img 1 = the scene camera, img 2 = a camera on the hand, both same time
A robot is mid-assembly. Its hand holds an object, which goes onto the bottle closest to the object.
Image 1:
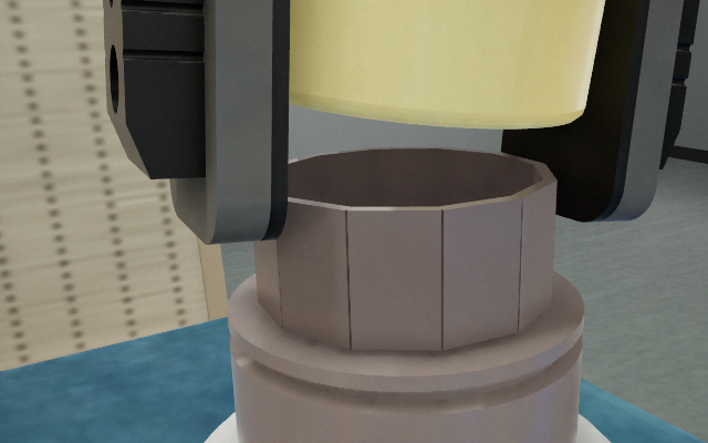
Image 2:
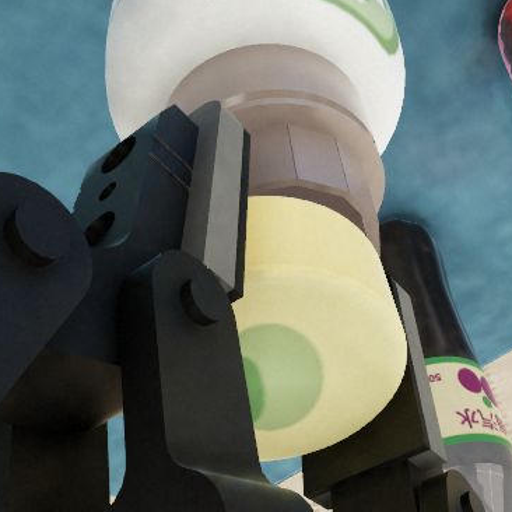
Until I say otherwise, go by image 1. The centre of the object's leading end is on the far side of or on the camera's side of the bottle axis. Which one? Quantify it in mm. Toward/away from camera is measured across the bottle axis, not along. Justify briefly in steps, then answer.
Image 1: leading end at [406, 97], bottle at [402, 172]
Image 2: leading end at [260, 294], bottle at [282, 256]
Let g be the gap along the axis, d the offset away from image 1's camera, and s the offset to the right in image 1
s ≈ 0.7 mm
In image 1 it looks 8.8 mm out along the axis: 0.98 g + 0.21 d = 8.8
In image 2 it looks -4.5 mm across the axis (right is positive): -1.0 d - 0.07 s = -4.5
Solving: g = 8.0 mm, d = 4.5 mm
Final answer: 4.5 mm to the far side

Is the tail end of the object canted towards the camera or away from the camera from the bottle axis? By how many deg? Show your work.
If it were straight, the object would be seen about 84° from end-on
It's seen about 83° from end-on
Its tail end leans 84 - 83 = 1° towards the camera, so its leading end points away from the camera
Final answer: 1 degree towards

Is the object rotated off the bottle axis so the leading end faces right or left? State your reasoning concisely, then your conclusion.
Leading end at [406, 97]
10 mm back along its center line: [416, 9]
If it were straight, that would be at [405, 8]
The difference has a component of 11.1 px right
At about 8.83 px/mm, that's 11.1 / 8.83 = 1.3 mm
Its tail end leans asin(1.3 / 10) = 7° that way, so its leading end points left
Final answer: Left
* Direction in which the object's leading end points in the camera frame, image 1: [-0.09, 0.95, 0.30]
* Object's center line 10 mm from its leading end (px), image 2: [265, 339]
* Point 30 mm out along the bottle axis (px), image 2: [305, 411]
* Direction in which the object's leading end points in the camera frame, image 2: [-0.13, -0.61, 0.79]
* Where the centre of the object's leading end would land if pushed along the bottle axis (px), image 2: [256, 258]
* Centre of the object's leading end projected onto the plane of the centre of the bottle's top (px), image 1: [407, 164]
